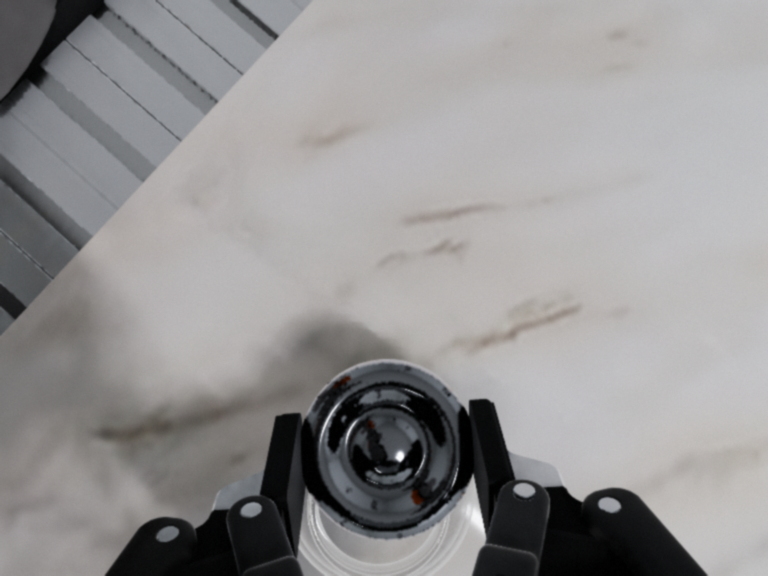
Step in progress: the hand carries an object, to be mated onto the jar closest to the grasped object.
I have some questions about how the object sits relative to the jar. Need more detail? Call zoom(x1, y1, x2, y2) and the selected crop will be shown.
zoom(170, 166, 580, 576)
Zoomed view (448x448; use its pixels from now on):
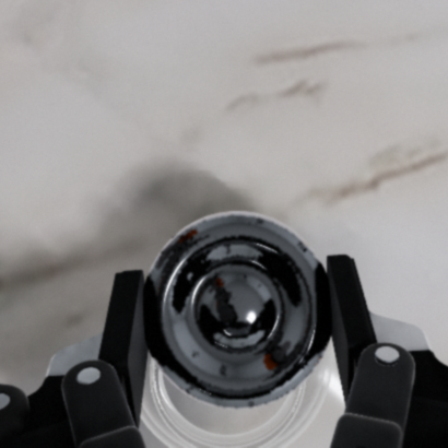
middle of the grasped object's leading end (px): (237, 305)
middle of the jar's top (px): (228, 376)
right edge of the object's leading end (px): (331, 305)
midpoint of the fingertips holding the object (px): (236, 285)
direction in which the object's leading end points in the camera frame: [0.00, 0.13, 0.99]
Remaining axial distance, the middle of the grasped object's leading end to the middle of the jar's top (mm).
Unclear when looking along the axis: probably 8 to 34 mm. A look from the side would help.
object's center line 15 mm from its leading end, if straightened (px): (238, 311)
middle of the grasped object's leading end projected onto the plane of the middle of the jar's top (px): (236, 297)
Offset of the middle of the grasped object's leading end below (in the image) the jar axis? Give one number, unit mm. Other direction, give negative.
-23.7
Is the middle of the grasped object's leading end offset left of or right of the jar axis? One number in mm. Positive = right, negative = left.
+2.6
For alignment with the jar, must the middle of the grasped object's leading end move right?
no
